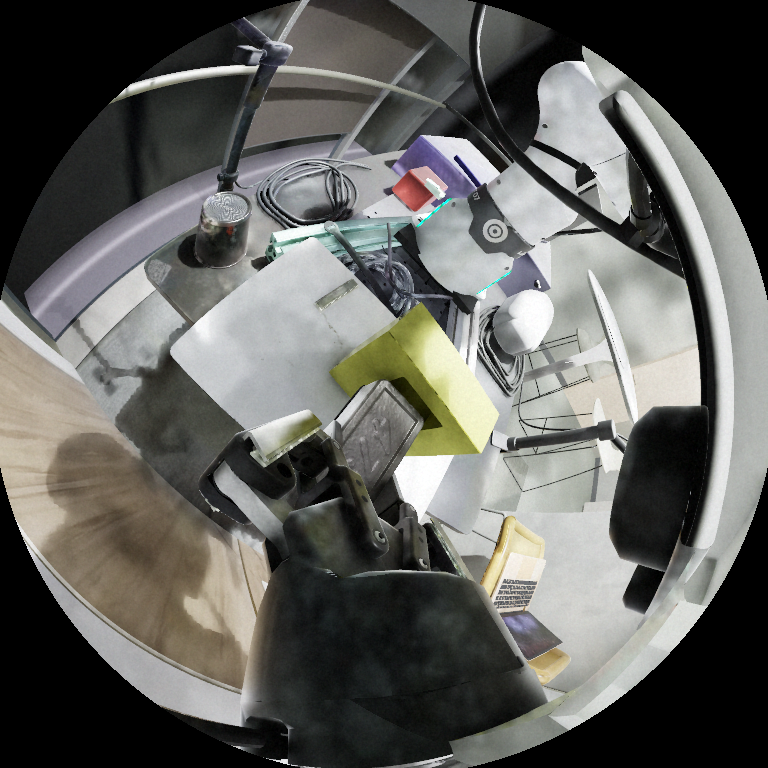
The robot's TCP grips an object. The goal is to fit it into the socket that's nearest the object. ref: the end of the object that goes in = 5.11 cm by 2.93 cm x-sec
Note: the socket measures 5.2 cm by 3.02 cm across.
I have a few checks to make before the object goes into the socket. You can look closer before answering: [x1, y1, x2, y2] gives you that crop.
[300, 300, 480, 480]
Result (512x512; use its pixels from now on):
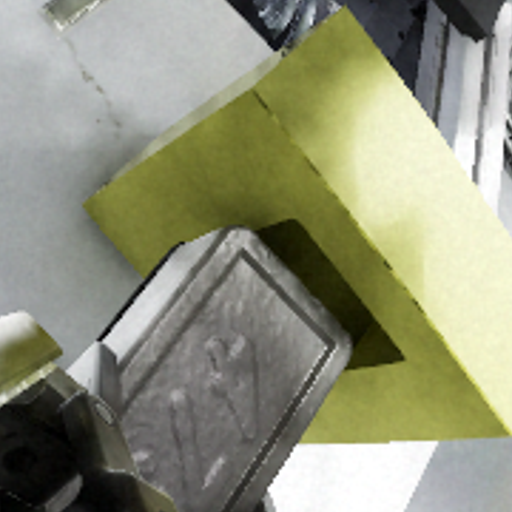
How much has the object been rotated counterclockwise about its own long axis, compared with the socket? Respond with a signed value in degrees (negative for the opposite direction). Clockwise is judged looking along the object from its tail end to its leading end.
0.1
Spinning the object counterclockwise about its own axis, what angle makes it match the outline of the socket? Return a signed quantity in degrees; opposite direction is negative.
-0.1
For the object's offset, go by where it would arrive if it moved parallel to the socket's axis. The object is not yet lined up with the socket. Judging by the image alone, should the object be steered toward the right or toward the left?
Toward the right
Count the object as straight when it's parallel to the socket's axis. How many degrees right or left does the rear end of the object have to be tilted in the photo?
4.3° left.
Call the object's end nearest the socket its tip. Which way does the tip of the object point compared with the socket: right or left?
Left
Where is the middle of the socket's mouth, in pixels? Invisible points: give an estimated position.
(317, 300)
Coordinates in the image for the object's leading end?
(271, 285)
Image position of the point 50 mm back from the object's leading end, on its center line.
(168, 431)
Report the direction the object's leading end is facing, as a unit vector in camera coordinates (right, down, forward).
[0.52, -0.69, 0.51]
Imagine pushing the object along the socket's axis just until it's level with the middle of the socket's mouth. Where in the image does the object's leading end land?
(278, 276)
